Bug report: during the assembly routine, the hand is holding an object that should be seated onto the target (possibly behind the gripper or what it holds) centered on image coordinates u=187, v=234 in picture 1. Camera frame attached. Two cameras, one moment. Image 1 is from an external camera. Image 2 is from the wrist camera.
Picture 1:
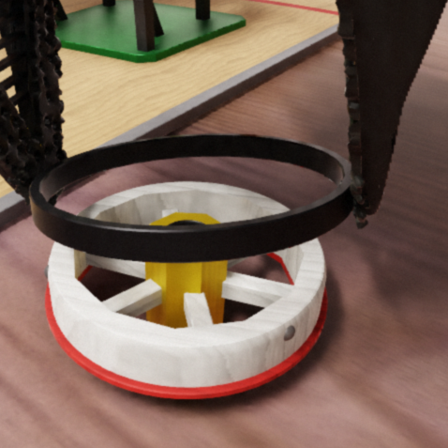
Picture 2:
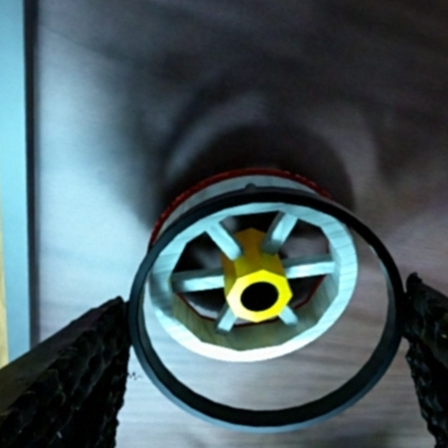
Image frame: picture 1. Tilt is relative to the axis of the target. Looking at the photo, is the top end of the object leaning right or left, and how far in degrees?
Left, 3.2°
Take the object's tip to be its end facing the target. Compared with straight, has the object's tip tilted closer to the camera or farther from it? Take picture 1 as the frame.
Closer to the camera.
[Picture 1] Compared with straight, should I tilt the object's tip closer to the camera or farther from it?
Farther from the camera.
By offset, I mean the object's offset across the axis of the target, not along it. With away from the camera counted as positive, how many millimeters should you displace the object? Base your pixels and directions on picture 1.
-2.0 mm
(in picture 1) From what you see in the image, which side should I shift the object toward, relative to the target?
The left
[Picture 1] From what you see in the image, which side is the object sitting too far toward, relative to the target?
The right
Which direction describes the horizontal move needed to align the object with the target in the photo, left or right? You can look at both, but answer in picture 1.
Left
